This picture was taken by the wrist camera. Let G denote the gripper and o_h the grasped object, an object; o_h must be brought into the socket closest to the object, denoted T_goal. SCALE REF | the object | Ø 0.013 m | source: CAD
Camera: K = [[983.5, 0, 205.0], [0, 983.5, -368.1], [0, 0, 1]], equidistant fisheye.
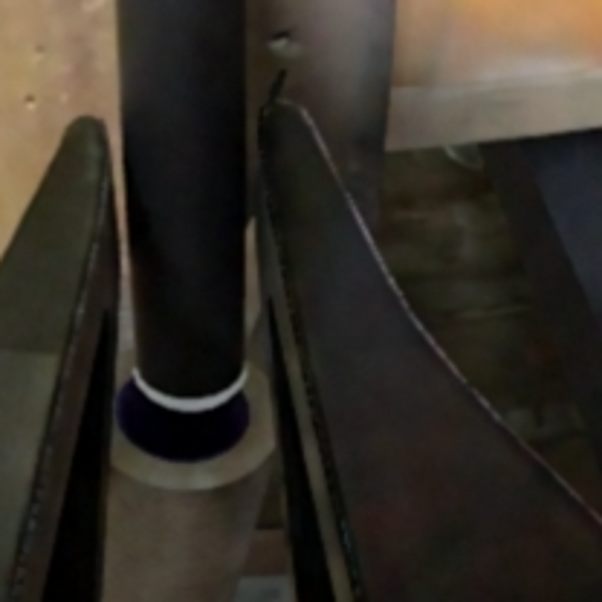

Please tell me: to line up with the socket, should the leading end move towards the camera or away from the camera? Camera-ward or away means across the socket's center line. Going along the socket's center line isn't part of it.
away
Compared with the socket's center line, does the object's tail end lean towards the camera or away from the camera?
away
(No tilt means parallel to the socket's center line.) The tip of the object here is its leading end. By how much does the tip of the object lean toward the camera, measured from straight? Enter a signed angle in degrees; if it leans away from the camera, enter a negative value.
7.5°
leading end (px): (190, 382)
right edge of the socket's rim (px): (244, 417)
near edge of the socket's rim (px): (175, 458)
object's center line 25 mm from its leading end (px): (186, 230)
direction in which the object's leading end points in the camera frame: [0.01, 1.00, 0.06]
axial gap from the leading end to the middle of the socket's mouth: 12 mm
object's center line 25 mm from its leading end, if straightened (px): (208, 251)
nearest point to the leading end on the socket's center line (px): (189, 363)
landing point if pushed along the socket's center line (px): (184, 429)
